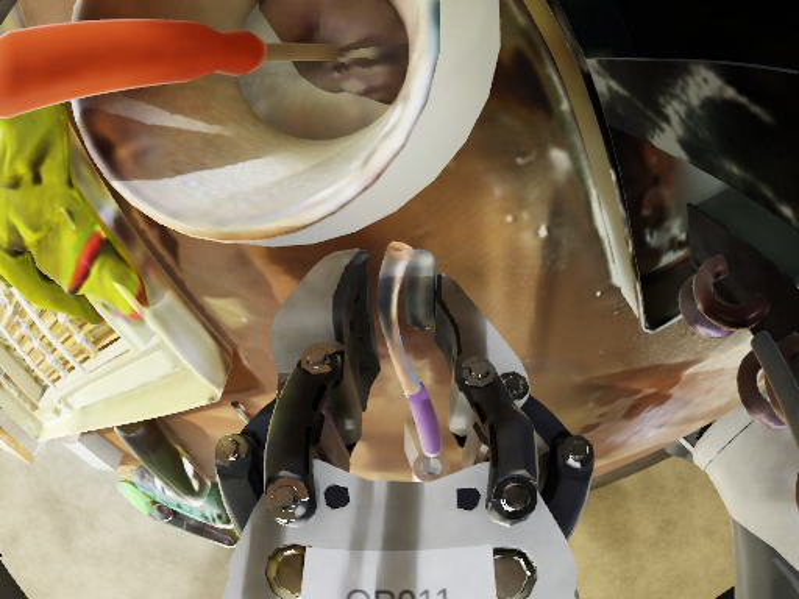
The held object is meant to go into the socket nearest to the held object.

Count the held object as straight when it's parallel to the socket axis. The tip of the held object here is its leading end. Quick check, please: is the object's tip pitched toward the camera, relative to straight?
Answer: No
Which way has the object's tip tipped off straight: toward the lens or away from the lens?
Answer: Away from the lens, by 3°.
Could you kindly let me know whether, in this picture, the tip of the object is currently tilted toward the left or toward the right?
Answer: The tip is tilted toward the right.
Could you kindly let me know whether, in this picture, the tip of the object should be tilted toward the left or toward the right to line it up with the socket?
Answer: The tip should be tilted toward the left.
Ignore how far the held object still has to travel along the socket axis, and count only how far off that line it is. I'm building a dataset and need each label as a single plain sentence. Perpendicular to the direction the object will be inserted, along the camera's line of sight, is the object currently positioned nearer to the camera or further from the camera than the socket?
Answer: It is positioned further from the camera.
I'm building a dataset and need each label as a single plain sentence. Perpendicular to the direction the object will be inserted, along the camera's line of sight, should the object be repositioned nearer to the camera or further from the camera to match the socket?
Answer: It should be repositioned nearer to the camera.
